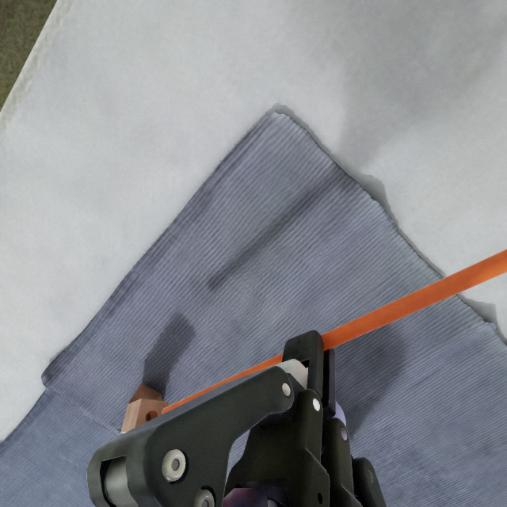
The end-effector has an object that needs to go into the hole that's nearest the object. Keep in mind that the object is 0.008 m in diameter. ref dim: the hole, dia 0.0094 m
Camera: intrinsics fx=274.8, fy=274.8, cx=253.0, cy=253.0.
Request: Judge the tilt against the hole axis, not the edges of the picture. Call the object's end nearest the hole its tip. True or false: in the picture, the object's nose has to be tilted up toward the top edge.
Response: True

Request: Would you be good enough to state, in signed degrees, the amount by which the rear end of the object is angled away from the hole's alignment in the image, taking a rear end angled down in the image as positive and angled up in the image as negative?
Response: -6°

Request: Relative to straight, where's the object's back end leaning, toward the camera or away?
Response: It's leaning away from the camera.
